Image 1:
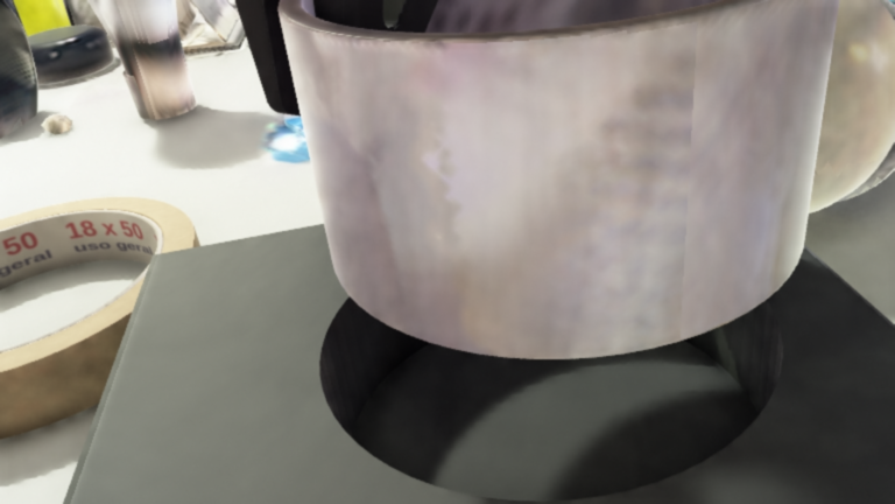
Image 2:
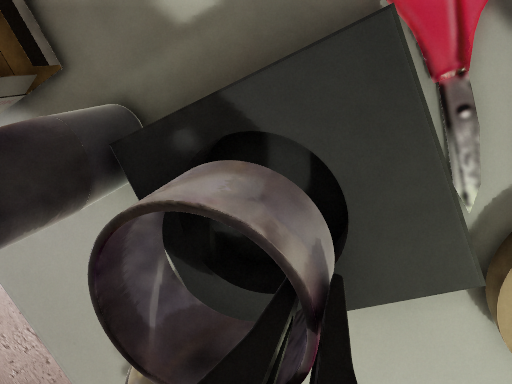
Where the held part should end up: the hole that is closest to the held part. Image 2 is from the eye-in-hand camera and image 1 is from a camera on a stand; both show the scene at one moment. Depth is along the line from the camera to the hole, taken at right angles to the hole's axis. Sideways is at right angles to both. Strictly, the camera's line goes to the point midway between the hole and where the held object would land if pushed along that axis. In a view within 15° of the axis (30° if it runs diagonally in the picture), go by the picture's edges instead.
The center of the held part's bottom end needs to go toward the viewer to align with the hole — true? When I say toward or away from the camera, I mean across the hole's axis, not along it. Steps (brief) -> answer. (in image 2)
Image 2: leading end at x=239, y=250, hole at x=257, y=218
Image 1: leading end at x=556, y=219, hole at x=540, y=324
Let g be the gap along the axis, d the offset away from image 2's camera, and s the offset to the right in image 2
s ≈ 1.1 mm
In image 2 it looks 15.4 mm out along the axis: 0.49 g + 0.87 d - 0.01 s = 15.4
In image 1 it looks 18.3 mm out along the axis: 0.8 g + 0.43 d + 0.41 s = 18.3
Solving: g = 18.3 mm, d = 7.4 mm
=> Yes
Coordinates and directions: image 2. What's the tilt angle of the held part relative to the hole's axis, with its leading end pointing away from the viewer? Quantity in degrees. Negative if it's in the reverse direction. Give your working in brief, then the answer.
If it were straight, the held part would be seen about 35° from end-on
It's seen about 36° from end-on
Its tail end leans 36 - 35 = 1° away from the viewer, so its leading end points toward the viewer
=> -1
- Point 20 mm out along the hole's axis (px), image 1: x=532, y=229
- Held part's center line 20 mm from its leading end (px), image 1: x=551, y=111
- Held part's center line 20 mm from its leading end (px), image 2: x=221, y=276
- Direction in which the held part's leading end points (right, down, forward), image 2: [0.29, -0.35, 0.89]
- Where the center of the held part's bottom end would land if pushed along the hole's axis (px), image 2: x=251, y=231
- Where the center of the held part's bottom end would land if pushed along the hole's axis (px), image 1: x=562, y=303
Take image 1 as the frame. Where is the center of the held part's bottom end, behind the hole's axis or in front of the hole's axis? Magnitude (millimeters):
6.2 mm behind
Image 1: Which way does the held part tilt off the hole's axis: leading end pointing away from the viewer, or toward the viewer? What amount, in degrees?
1° toward
